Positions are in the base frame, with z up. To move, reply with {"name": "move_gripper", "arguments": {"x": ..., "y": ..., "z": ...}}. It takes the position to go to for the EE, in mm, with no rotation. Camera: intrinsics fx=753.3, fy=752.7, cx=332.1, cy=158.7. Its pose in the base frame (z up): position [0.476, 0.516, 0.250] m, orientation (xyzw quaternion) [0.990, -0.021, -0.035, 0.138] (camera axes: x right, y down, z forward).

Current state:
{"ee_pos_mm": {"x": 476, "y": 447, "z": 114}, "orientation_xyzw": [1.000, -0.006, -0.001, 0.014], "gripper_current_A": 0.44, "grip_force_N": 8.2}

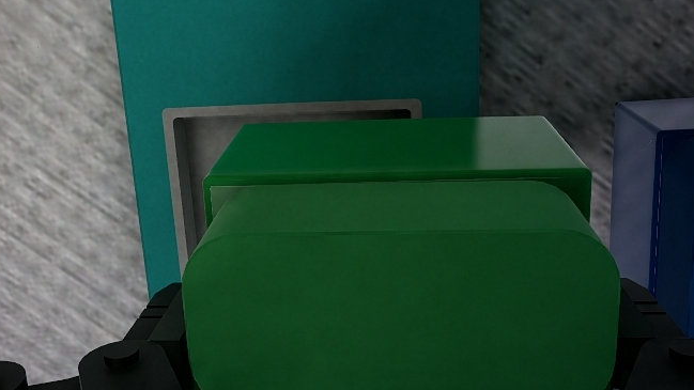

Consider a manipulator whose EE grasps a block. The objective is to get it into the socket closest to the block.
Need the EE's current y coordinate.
447
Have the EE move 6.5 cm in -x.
{"name": "move_gripper", "arguments": {"x": 411, "y": 447, "z": 114}}
